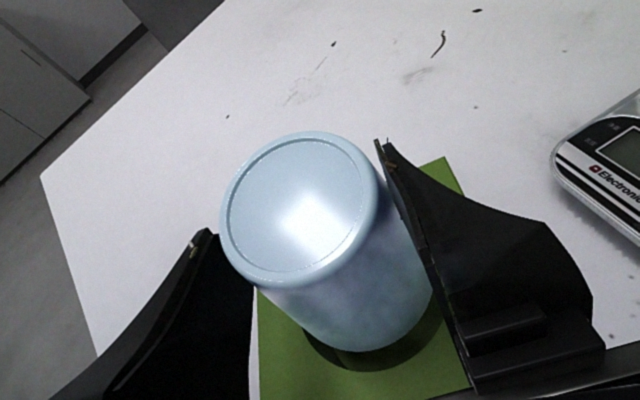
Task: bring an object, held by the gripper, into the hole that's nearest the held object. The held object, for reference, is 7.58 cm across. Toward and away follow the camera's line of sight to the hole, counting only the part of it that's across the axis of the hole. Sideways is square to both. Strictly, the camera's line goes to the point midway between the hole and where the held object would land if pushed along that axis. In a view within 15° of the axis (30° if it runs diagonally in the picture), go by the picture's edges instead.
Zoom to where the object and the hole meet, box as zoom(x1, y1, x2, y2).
zoom(130, 60, 470, 400)
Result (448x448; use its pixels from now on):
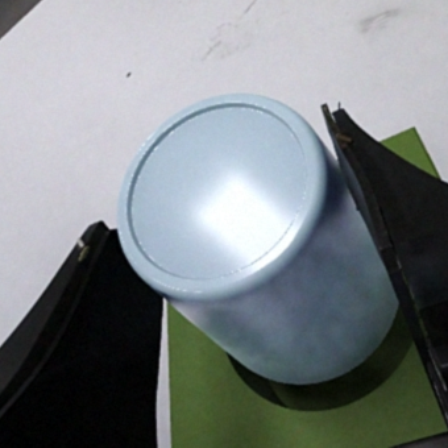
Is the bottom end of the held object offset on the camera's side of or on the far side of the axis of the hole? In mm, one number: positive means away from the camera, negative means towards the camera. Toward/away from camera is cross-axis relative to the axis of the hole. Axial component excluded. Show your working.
Lower end at [298, 277], hole at [312, 296]
Gap along the axis ≈ 7.3 mm
Pushed straight in, it lands at [305, 284]
Its miss has a component of 13.1 px away from the camera
Scale that way ≈ 2.29 px/mm
Offset = 13.1 / 2.29 = 5.7 mm
=> 5.7
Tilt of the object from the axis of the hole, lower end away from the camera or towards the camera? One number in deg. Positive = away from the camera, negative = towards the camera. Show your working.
Lower end at [298, 277]
50 mm back along its center line: [254, 230]
If it were straight, that would be at [236, 211]
The difference has a component of 23.4 px towards the camera
At about 2.5 px/mm, that's 23.4 / 2.5 = 9.4 mm
Its top leans asin(9.4 / 50) = 11° that way, so its lower end points away from the camera
=> 11
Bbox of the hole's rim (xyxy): [220, 204, 422, 411]
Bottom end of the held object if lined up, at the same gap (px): [305, 288]
